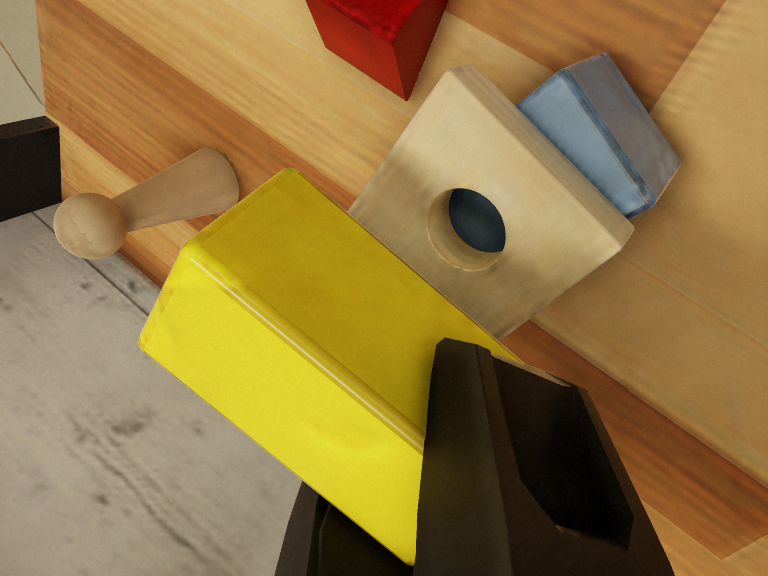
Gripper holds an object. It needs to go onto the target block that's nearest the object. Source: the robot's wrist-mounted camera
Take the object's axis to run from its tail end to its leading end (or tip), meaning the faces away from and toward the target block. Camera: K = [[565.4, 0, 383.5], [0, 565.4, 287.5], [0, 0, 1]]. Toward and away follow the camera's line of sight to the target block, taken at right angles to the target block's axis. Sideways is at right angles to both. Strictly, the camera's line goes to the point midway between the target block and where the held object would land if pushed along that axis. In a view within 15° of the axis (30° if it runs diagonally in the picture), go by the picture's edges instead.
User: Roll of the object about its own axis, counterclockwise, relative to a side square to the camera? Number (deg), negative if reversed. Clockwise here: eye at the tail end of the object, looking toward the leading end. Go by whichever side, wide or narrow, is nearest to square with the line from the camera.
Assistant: -8.6

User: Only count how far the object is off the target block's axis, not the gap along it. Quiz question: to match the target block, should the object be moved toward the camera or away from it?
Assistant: Toward it

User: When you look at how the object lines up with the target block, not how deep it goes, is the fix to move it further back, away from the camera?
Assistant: No

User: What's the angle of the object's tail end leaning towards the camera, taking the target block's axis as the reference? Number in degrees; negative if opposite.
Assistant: +2.9

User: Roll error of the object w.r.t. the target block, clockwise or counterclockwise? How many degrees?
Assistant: 0.9 deg clockwise

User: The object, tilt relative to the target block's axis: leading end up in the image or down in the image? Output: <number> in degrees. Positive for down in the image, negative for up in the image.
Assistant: -11.0

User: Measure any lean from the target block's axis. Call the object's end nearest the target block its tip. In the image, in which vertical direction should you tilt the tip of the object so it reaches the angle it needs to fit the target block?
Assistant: Down

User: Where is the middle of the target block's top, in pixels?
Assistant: (462, 230)

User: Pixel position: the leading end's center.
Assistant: (385, 317)

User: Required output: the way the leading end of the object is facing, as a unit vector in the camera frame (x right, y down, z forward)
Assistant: [0.39, -0.54, 0.75]

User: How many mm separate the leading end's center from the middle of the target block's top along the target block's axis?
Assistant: 20 mm

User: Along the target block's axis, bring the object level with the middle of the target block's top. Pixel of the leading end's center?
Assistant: (436, 274)

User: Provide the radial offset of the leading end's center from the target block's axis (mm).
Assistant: 13
